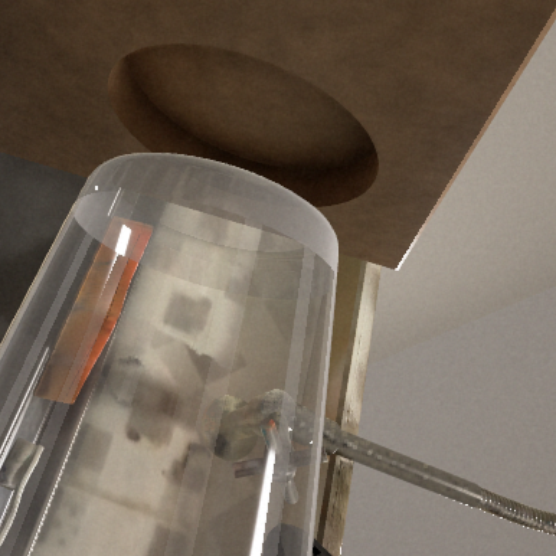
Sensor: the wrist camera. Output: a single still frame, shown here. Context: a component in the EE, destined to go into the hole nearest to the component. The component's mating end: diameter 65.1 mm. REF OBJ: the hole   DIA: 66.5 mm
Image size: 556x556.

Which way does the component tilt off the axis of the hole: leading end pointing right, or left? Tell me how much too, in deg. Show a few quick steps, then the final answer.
Leading end at x=214, y=209
50 mm back along its center line: x=154, y=413
If it were straight, that would be at x=137, y=407
The difference has a component of 17.7 px right
At about 4.53 px/mm, that's 17.7 / 4.53 = 3.9 mm
Its back end leans asin(3.9 / 50) = 4° that way, so its leading end points left
=> 4 deg left
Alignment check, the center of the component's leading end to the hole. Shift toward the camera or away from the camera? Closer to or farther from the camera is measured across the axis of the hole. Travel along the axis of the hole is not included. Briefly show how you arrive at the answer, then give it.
Leading end at x=214, y=209, hole at x=237, y=139
Gap along the axis ≈ 14.4 mm
Pushed straight in, it lands at x=233, y=160
Its miss has a component of 21.4 px away from the camera
Scale that way ≈ 1.8 px/mm
Offset = 21.4 / 1.8 = 11.9 mm
=> Toward
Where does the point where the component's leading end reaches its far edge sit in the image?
x=201, y=242
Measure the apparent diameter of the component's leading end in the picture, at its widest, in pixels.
245
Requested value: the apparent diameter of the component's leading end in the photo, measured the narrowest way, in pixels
88
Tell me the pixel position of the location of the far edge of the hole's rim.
x=218, y=189
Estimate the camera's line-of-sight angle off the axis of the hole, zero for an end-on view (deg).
63
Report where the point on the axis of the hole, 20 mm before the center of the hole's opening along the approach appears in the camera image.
x=208, y=212
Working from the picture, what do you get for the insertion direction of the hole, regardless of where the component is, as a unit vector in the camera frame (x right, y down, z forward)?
[0.35, -0.88, 0.33]
